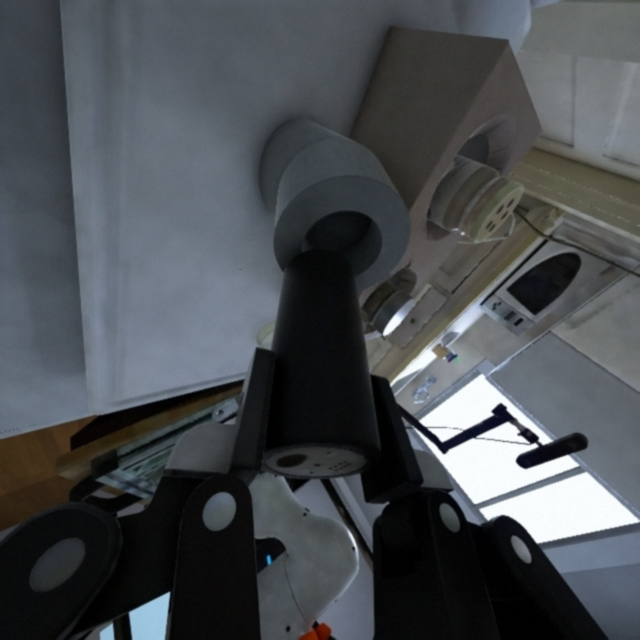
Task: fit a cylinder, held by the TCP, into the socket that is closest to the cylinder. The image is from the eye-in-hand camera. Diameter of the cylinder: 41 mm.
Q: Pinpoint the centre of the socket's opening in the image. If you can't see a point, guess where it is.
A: (342, 249)

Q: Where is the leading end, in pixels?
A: (318, 281)

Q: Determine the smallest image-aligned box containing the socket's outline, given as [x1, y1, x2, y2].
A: [302, 210, 382, 279]

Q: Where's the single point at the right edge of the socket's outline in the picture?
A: (382, 243)

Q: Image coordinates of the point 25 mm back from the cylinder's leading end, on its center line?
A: (319, 310)

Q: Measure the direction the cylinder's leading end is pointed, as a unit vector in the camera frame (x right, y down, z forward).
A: [-0.01, -0.69, 0.72]

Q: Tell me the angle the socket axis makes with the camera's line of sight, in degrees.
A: 37

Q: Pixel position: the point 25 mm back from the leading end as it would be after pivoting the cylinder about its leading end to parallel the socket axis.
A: (322, 315)

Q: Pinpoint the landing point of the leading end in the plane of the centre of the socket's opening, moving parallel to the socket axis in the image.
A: (318, 276)

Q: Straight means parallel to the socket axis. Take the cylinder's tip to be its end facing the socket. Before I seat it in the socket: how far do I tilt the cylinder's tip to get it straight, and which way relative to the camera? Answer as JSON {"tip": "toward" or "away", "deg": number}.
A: {"tip": "toward", "deg": 9}

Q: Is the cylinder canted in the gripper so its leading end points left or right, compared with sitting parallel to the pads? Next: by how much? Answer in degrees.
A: 1 deg right

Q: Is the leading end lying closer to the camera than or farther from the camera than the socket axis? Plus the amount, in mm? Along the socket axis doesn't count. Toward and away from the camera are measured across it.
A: 15 mm farther

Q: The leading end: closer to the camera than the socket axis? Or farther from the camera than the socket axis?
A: farther

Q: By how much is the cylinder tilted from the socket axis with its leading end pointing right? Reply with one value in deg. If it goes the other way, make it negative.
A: 2

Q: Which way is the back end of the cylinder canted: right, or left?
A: It's canted left.

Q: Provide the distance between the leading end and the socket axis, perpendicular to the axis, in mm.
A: 21
